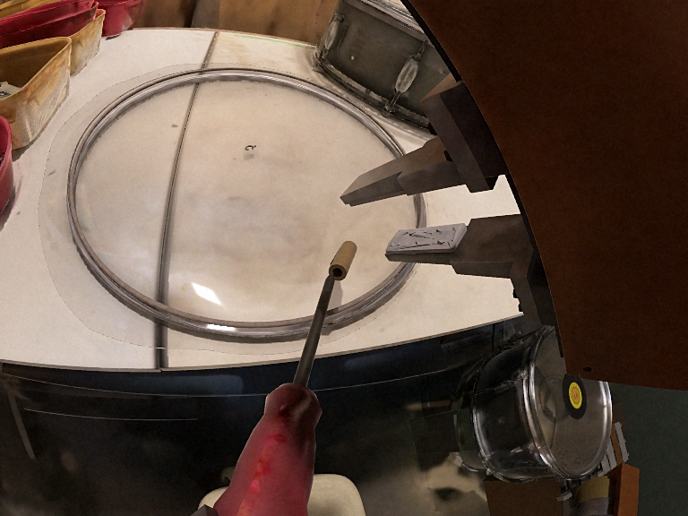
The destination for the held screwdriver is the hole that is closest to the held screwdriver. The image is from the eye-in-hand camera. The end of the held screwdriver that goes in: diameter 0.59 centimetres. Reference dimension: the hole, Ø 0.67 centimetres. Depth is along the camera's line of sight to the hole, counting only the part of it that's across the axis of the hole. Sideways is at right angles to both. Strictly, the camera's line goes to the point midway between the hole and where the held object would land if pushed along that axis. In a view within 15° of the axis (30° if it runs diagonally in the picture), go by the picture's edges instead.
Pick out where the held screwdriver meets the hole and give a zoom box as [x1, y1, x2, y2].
[280, 230, 380, 330]
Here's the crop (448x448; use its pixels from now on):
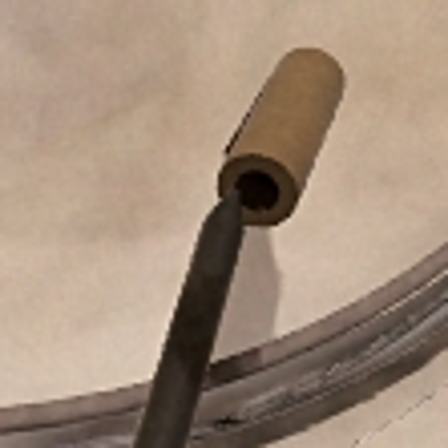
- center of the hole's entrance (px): [256, 191]
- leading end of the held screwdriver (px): [233, 193]
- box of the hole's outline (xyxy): [234, 170, 279, 211]
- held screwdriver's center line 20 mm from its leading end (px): [210, 274]
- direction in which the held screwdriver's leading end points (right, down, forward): [0.12, -0.49, 0.87]
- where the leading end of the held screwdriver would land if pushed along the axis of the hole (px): [238, 184]

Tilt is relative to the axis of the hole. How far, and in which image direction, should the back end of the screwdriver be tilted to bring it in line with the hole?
5.7° to the left

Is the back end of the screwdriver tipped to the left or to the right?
right

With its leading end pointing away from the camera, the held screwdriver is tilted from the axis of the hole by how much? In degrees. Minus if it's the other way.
-1.3

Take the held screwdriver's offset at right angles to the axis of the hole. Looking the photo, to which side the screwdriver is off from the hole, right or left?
Left
